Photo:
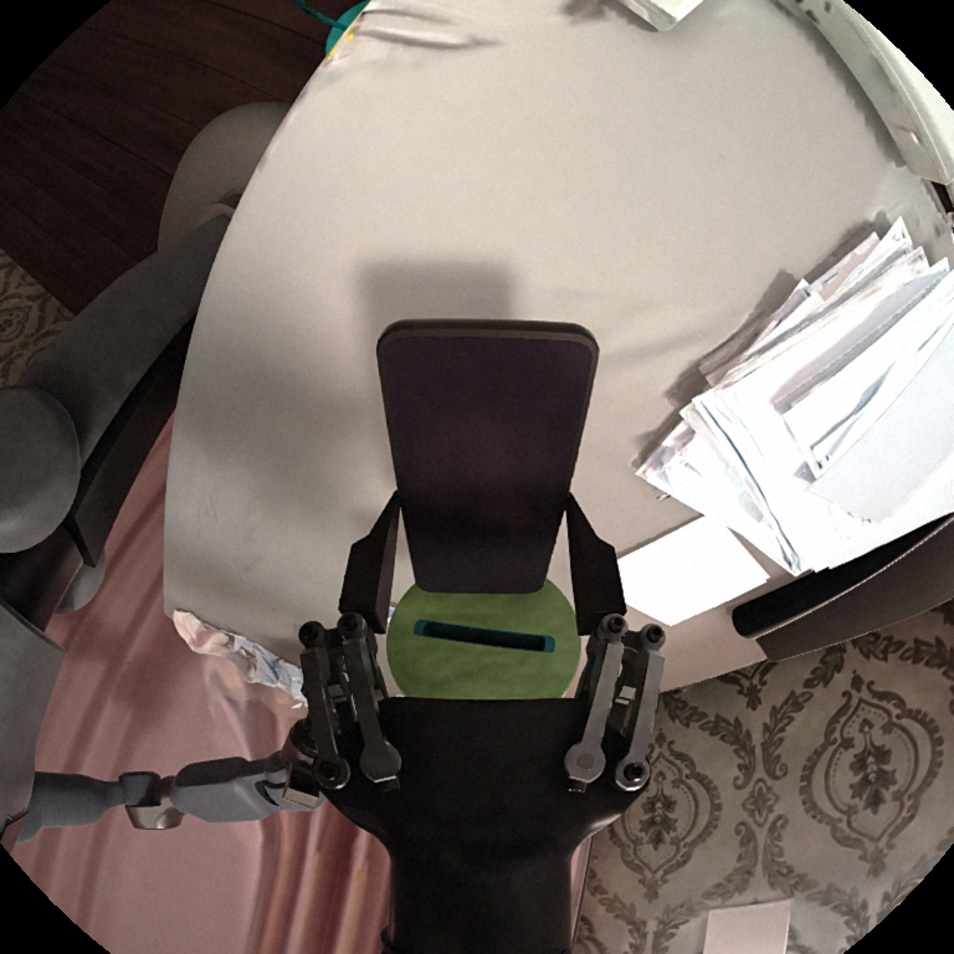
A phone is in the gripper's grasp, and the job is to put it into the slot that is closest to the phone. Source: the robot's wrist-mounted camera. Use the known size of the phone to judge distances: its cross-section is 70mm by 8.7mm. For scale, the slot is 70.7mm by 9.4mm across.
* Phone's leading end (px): (479, 588)
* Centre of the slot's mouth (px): (483, 636)
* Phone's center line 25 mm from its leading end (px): (480, 564)
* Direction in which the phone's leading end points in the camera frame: [-0.01, 0.71, 0.70]
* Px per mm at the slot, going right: 1.8
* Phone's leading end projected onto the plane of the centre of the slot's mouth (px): (479, 606)

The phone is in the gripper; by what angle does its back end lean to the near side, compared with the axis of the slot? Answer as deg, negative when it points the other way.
1

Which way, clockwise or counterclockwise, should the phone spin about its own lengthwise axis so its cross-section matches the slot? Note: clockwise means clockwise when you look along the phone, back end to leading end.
Clockwise

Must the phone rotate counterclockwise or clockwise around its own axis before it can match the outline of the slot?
Clockwise

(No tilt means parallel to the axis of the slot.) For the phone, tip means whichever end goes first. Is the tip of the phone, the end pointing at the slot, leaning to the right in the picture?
No

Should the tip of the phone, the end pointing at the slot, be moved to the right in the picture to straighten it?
Yes

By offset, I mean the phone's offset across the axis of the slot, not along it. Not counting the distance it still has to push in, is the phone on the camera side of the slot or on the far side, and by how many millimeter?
On the far side, 20.2 mm.
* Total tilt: 2°
